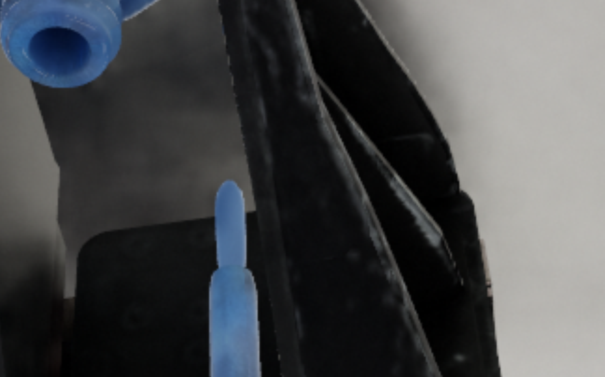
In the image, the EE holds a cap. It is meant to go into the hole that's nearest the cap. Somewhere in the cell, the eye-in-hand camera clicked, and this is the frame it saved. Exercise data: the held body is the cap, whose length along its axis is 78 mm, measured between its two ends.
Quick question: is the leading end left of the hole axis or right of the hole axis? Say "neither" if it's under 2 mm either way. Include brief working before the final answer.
Leading end at (229, 184), hole at (59, 51)
Gap along the axis ≈ 8.4 mm
Pushed straight in, it lands at (226, 130)
Its miss has a component of 166.9 px right
Scale that way ≈ 9.34 px/mm
Offset = 166.9 / 9.34 = 17.9 mm
Answer: right
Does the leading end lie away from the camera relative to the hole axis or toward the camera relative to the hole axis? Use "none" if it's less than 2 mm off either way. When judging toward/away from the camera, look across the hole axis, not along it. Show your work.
Leading end at (229, 184), hole at (59, 51)
Gap along the axis ≈ 8.4 mm
Pushed straight in, it lands at (226, 130)
Its miss has a component of 76.0 px away from the camera
Scale that way ≈ 6.83 px/mm
Offset = 76.0 / 6.83 = 11.1 mm
Answer: away
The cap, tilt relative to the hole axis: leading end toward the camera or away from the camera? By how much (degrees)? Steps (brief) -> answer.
If it were straight, the cap would be seen about 46° from end-on
It's seen about 45° from end-on
Its back end leans 46 - 45 = 1° toward the camera, so its leading end points away from the camera
Answer: 1° away
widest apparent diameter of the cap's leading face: 25 px
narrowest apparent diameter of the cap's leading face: 18 px
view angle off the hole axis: 42°
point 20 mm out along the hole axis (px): (52, 190)
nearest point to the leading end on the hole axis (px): (56, 107)
